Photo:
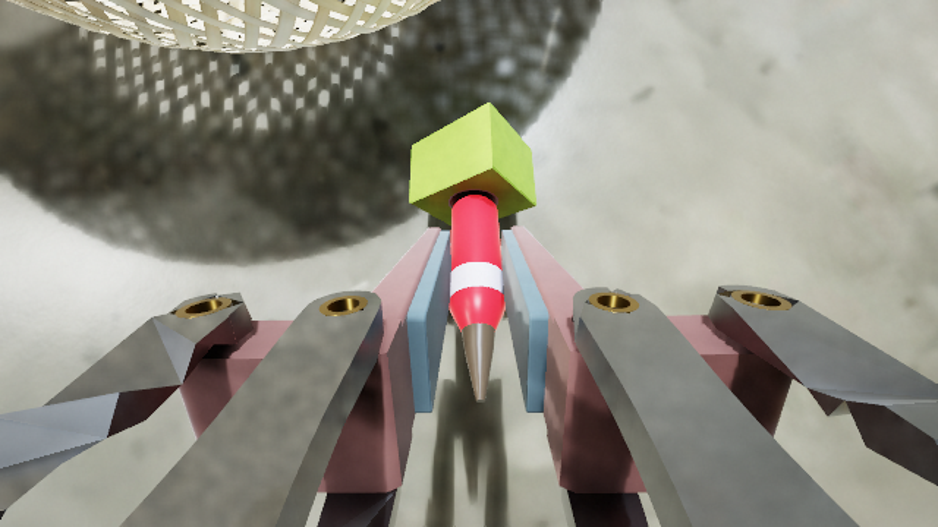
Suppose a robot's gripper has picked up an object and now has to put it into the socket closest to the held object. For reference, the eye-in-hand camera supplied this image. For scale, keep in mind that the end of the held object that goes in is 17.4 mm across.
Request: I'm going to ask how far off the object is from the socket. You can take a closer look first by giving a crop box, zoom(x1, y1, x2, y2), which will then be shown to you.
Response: zoom(370, 140, 610, 380)
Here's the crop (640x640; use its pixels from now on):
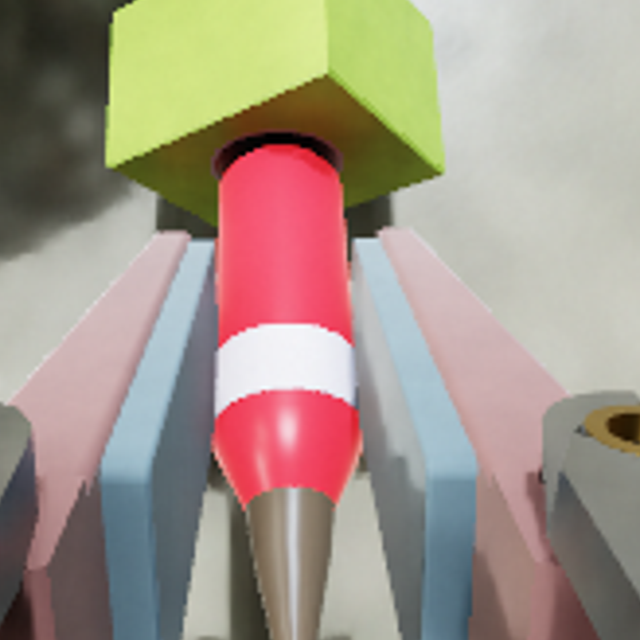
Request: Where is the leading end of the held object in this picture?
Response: (279, 184)
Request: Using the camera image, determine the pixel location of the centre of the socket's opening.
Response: (276, 165)
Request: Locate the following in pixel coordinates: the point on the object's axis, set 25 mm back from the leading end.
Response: (284, 318)
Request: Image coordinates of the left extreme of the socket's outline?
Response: (214, 167)
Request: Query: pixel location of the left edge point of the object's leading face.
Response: (221, 186)
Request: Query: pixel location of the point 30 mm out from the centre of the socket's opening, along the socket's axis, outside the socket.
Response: (281, 359)
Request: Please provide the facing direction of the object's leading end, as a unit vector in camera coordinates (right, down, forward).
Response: [-0.01, -0.78, 0.62]
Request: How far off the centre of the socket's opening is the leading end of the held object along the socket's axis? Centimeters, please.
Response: 0.34 cm
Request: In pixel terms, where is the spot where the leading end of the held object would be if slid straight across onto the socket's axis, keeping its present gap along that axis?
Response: (277, 186)
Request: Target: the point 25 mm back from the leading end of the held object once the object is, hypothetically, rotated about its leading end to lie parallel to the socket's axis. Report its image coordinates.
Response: (283, 347)
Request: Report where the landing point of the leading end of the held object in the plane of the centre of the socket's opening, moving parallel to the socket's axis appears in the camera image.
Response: (279, 163)
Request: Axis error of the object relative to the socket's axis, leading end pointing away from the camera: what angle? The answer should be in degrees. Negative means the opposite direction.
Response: 18
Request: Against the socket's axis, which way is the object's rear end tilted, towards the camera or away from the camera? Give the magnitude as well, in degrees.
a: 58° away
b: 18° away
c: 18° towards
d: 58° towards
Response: c
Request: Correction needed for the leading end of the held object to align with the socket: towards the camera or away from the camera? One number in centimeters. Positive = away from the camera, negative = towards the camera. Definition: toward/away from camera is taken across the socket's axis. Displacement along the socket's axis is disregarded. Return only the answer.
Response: 0.06
